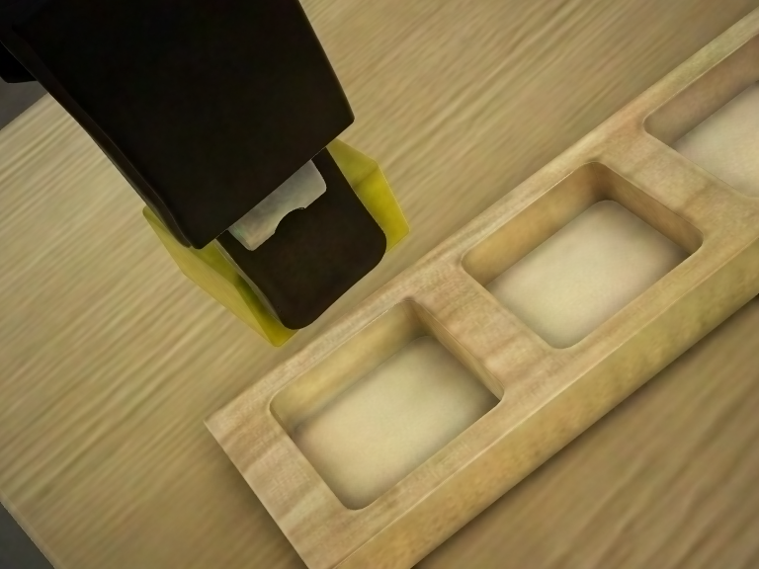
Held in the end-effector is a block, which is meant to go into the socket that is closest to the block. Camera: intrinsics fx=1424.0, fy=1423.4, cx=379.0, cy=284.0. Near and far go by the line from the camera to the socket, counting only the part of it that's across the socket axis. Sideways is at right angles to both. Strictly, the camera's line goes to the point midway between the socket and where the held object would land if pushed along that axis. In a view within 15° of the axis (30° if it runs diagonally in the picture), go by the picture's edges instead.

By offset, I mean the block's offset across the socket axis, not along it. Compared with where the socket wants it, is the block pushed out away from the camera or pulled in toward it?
Pulled in

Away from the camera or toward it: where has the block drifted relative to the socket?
Toward it

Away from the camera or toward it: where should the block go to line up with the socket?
Away from it

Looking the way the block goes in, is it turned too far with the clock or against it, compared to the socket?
Against it

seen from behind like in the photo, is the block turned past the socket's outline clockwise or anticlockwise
anticlockwise

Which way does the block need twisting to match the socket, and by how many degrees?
Clockwise, 8°
